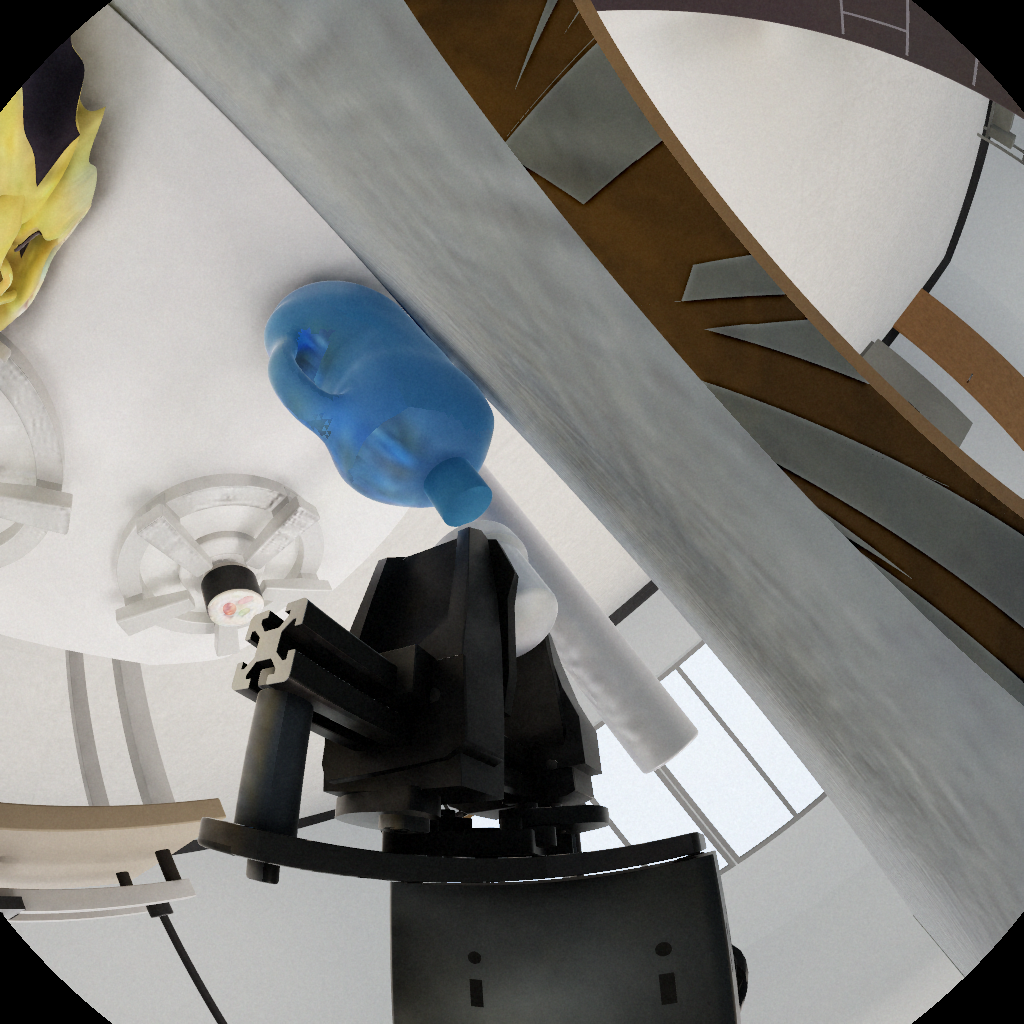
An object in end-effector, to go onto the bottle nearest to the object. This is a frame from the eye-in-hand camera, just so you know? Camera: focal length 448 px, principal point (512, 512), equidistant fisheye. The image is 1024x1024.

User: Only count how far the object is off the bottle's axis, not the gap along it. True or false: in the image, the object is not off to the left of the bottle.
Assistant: False
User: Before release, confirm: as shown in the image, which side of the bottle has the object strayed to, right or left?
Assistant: Left
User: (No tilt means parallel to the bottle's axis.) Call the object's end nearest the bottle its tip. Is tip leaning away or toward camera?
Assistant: away
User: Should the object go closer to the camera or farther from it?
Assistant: Farther
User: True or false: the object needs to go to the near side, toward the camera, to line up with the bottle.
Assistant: False
